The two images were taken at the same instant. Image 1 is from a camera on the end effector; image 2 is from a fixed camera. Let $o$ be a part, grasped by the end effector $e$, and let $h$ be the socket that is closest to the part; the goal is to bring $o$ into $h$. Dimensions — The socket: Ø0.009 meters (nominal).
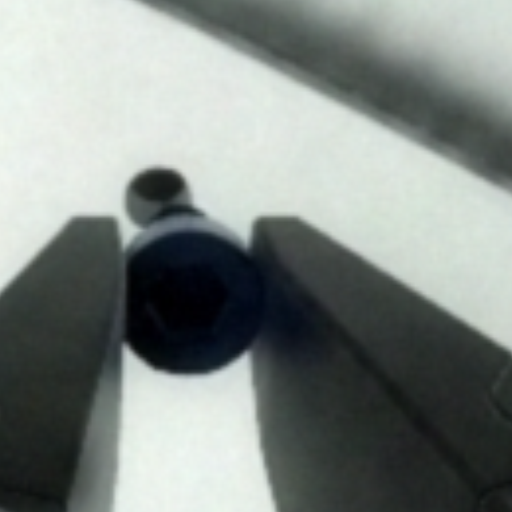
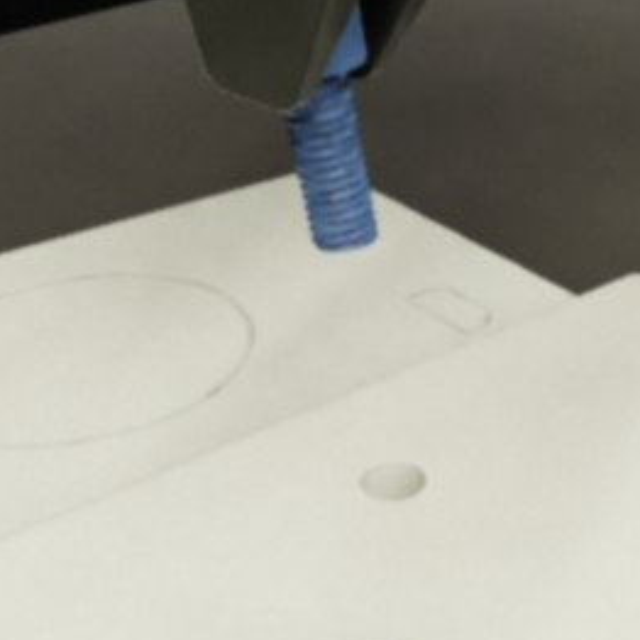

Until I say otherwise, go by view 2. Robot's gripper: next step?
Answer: Tilt the part's back end 7° right and 4° closer to the camera, pivoting on its leading end. Move the part 0.4 cm right and 0.4 cm closer to the camera. Then slide it straight in.
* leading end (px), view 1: (179, 242)
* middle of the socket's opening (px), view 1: (158, 200)
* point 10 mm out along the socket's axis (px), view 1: (159, 223)
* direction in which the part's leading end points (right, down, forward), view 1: [0.07, -0.13, 0.99]
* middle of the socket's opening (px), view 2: (393, 479)
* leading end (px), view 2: (345, 239)
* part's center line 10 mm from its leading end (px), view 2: (329, 158)
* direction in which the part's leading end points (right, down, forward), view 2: [0.11, 0.83, 0.55]
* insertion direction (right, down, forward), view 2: [-0.02, 0.80, 0.60]
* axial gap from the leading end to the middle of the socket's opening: 3.4 cm
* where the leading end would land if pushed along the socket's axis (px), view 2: (362, 462)
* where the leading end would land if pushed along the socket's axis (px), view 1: (171, 158)
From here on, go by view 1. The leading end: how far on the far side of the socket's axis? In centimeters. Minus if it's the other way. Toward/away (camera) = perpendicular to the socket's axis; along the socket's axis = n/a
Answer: -0.6
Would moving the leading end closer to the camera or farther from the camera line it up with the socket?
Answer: farther
